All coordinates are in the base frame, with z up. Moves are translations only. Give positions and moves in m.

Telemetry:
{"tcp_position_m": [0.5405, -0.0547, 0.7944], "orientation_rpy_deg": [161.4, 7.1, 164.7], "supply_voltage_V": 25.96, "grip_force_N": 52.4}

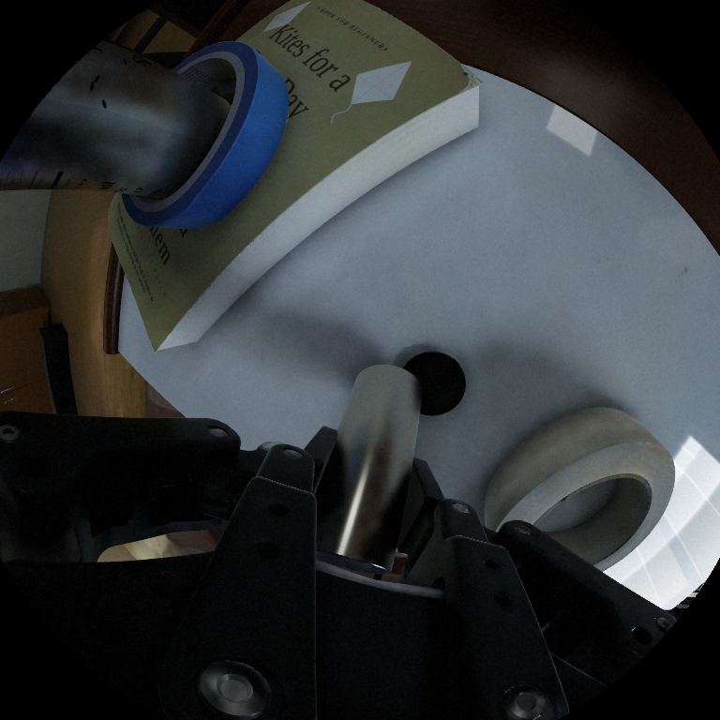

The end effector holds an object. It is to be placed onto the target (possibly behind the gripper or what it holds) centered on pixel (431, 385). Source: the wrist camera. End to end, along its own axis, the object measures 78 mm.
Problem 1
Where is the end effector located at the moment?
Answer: [0.5405, -0.0547, 0.7944]

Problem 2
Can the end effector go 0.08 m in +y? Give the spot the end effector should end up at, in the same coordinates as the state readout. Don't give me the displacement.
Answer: [0.5405, 0.0253, 0.7944]
